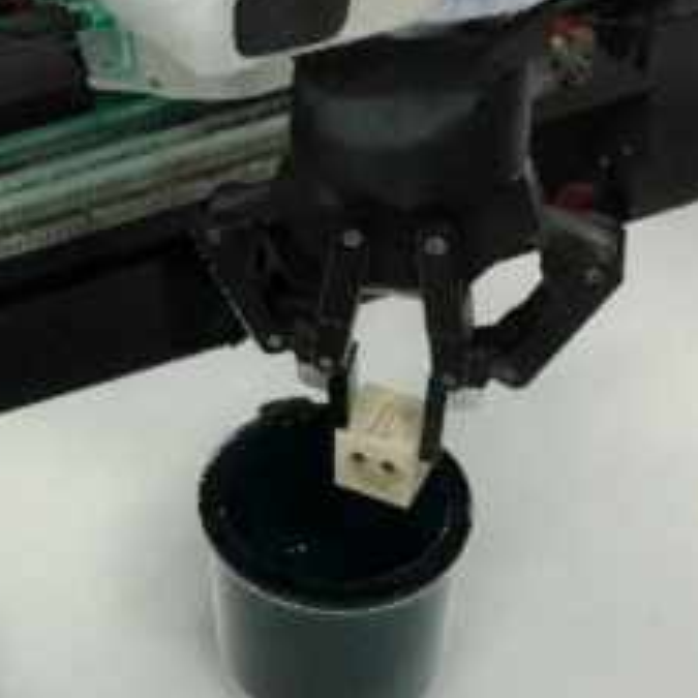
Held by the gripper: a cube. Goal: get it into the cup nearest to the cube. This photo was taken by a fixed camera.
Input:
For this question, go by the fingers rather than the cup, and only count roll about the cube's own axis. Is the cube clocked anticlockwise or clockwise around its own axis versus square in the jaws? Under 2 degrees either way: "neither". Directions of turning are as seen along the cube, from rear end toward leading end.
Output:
Clockwise
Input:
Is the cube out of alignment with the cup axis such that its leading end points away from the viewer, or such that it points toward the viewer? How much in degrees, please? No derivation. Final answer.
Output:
1 degree away
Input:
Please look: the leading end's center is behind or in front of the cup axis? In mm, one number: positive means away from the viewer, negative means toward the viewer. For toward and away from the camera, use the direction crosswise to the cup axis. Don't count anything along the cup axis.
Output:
12.5
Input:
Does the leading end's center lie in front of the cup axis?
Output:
No
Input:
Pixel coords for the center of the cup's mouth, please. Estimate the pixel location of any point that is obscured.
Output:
(332, 492)
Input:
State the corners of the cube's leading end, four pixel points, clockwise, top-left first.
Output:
(363, 435), (435, 458), (407, 509), (333, 483)
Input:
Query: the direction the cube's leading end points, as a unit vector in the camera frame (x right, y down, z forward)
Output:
[0.13, 0.77, 0.62]
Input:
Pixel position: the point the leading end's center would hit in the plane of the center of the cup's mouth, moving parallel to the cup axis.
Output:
(384, 472)
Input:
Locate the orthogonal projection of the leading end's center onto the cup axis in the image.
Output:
(332, 491)
